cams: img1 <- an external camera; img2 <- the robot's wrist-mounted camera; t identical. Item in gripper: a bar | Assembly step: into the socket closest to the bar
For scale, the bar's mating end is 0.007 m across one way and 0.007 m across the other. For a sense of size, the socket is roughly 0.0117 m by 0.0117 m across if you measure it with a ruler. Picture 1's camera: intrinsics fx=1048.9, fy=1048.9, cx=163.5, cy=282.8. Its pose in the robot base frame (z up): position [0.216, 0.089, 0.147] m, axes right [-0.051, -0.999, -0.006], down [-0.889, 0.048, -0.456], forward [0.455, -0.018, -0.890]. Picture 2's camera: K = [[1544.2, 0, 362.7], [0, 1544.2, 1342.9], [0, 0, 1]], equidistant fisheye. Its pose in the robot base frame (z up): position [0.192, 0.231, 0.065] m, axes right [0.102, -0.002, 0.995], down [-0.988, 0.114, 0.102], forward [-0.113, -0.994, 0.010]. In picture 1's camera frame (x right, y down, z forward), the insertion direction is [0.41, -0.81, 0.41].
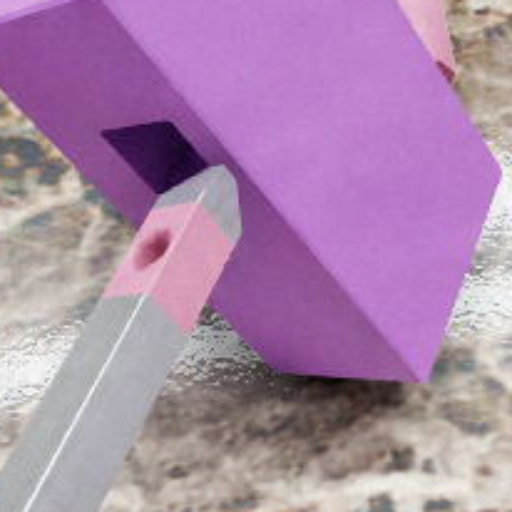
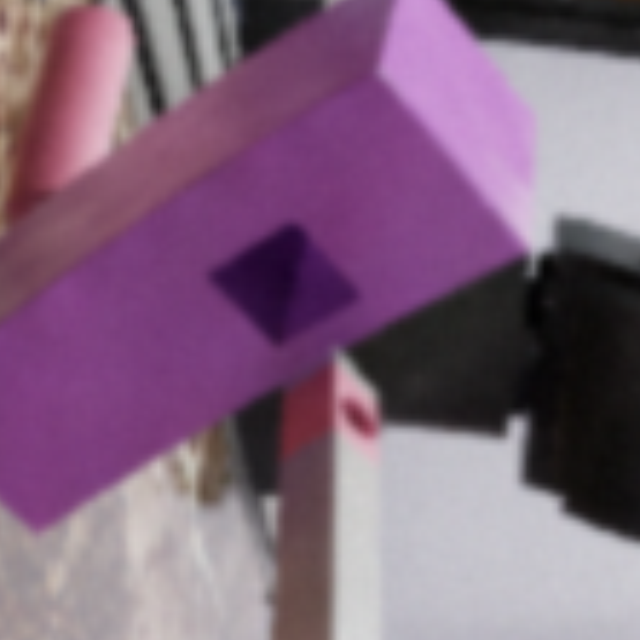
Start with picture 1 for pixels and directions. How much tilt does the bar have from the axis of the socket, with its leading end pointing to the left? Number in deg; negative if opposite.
-2

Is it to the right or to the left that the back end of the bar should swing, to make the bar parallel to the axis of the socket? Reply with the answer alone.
right
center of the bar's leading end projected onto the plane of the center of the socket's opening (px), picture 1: x=230, y=158
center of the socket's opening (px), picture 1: x=163, y=159
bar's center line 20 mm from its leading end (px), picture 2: x=328, y=466
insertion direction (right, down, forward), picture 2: [0.09, -0.93, 0.36]

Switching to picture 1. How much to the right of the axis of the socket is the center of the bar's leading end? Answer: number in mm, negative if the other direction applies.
7

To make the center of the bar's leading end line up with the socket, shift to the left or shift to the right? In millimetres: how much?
7 mm left
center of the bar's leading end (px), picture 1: x=222, y=173
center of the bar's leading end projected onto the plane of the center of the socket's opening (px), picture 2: x=333, y=350
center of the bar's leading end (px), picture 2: x=330, y=360
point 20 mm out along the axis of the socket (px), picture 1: x=85, y=302
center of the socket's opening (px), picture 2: x=284, y=285

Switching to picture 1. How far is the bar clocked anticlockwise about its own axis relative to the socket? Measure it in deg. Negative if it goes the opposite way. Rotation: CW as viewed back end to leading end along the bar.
2

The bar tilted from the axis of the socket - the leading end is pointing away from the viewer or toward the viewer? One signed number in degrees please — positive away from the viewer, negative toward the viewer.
5

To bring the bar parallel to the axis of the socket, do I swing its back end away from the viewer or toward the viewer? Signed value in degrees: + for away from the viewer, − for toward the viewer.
5

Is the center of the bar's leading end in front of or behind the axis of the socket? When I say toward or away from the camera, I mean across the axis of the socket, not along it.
in front
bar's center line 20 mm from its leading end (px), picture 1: x=143, y=318
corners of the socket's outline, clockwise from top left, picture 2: x=205, y=275, x=293, y=220, x=363, y=297, x=276, y=347
